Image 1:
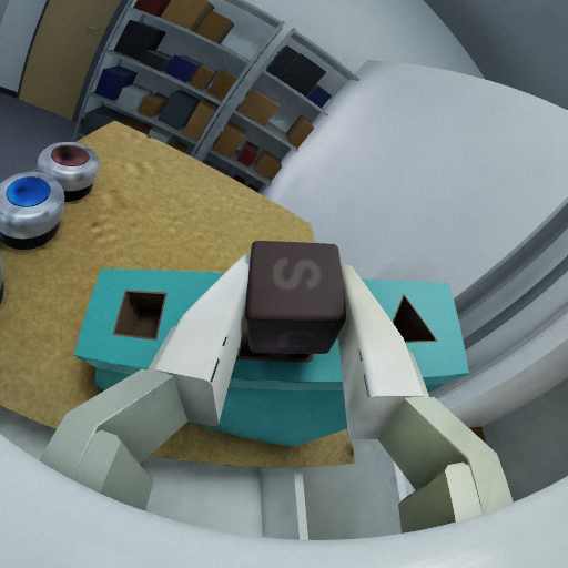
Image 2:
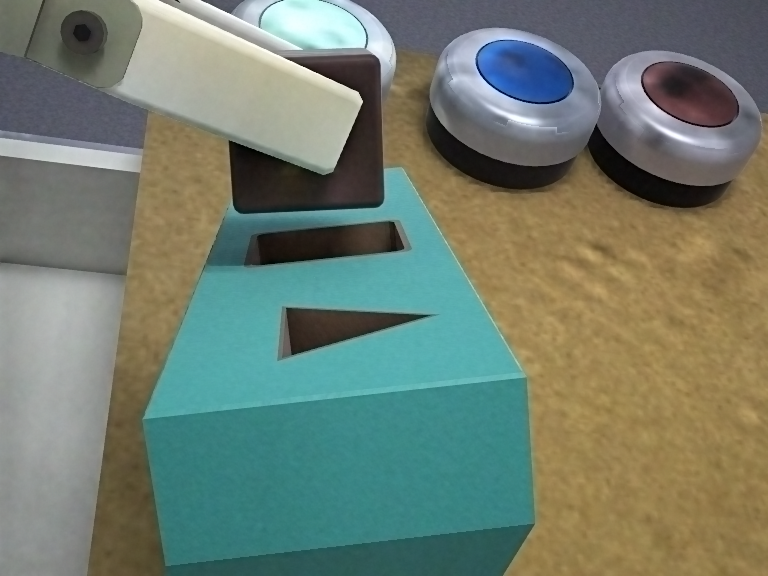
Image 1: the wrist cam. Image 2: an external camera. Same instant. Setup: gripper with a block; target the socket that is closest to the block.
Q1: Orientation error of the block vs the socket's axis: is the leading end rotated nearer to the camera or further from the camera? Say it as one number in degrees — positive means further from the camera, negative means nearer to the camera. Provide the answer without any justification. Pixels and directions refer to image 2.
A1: +1
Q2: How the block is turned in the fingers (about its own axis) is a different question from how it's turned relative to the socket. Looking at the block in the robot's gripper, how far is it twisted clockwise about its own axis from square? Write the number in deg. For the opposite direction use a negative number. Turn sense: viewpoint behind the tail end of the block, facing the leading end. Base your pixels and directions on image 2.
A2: -5
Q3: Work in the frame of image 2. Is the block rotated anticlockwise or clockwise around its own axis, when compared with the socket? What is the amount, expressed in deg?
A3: Anticlockwise, 1°
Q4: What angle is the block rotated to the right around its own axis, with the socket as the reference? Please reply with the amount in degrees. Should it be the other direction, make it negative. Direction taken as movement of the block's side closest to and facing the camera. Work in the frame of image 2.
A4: +1
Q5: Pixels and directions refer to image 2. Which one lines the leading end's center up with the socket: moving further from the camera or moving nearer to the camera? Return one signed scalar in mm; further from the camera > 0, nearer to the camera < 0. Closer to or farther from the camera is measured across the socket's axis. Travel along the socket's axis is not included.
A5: +7.0
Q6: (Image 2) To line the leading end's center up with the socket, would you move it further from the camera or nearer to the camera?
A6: Further
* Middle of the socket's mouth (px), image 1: [273, 322]
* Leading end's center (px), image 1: [289, 319]
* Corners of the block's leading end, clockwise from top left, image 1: [254, 286], [324, 289], [329, 355], [250, 353]
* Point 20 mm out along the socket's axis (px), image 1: [273, 303]
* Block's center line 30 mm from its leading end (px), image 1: [296, 278]
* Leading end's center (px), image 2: [308, 199]
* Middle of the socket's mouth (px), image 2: [326, 241]
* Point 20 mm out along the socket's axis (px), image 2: [317, 156]
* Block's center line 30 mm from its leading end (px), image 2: [301, 61]
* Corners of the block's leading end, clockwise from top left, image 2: [240, 189], [373, 183], [385, 209], [233, 216]
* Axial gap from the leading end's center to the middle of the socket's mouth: 11.6 mm
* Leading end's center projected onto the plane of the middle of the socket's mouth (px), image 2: [314, 249]
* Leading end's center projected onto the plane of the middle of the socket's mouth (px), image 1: [288, 329]
